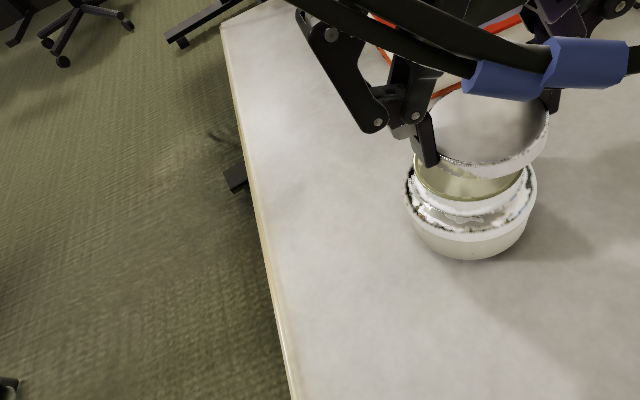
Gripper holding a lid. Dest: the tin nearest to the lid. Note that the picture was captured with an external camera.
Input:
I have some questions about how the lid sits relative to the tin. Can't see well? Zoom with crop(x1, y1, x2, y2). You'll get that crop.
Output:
crop(360, 30, 640, 310)
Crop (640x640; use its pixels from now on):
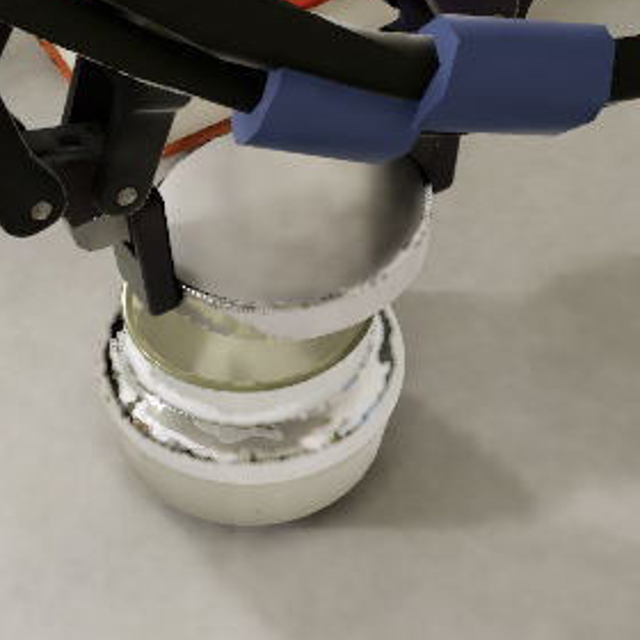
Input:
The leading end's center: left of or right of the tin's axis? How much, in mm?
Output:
Right, 8 mm
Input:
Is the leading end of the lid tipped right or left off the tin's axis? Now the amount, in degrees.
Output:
Right, 4°
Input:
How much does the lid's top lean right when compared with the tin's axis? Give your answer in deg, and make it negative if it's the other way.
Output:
-4
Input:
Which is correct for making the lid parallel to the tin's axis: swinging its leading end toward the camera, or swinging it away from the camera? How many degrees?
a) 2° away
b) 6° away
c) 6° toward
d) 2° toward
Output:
a
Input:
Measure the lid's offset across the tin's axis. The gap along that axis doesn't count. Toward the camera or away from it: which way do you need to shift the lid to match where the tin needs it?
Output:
Toward
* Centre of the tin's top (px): [242, 289]
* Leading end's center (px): [279, 240]
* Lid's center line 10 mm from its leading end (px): [277, 212]
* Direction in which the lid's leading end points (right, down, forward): [0.36, 0.56, 0.75]
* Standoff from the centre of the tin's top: 6 mm
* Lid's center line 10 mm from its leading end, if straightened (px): [281, 213]
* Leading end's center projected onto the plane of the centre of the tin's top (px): [277, 256]
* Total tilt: 5°
